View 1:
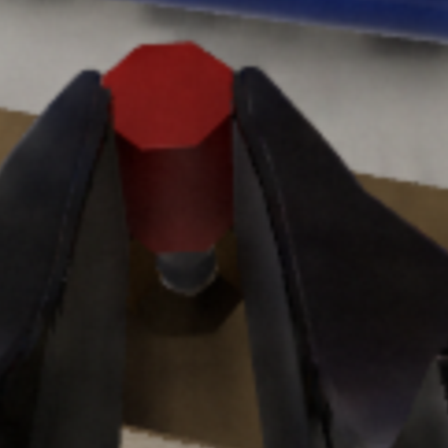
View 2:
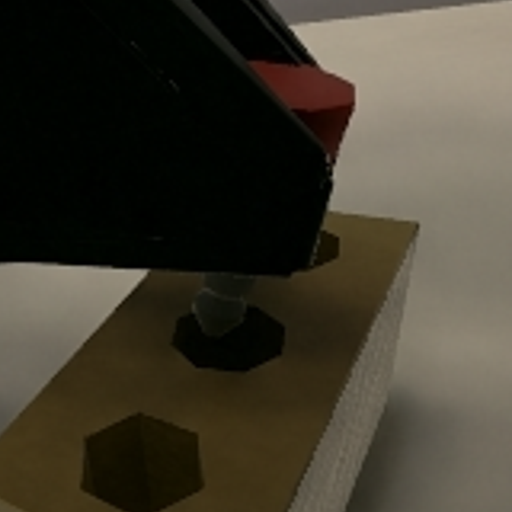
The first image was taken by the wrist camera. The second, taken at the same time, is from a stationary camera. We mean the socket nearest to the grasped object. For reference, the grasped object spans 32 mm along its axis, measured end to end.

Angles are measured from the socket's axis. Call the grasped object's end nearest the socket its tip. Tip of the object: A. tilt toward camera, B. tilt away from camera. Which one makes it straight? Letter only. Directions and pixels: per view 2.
A
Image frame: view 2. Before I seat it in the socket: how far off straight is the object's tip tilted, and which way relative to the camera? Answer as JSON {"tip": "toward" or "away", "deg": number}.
{"tip": "away", "deg": 2}
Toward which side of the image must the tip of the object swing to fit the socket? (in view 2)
Right
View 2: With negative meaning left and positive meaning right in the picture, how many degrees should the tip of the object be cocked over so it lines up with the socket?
13°
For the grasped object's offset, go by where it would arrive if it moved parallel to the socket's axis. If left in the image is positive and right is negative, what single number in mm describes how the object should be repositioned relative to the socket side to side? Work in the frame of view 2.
-2 mm
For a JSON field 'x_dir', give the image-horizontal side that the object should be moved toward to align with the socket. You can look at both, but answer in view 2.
right
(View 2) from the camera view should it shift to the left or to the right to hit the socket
to the right
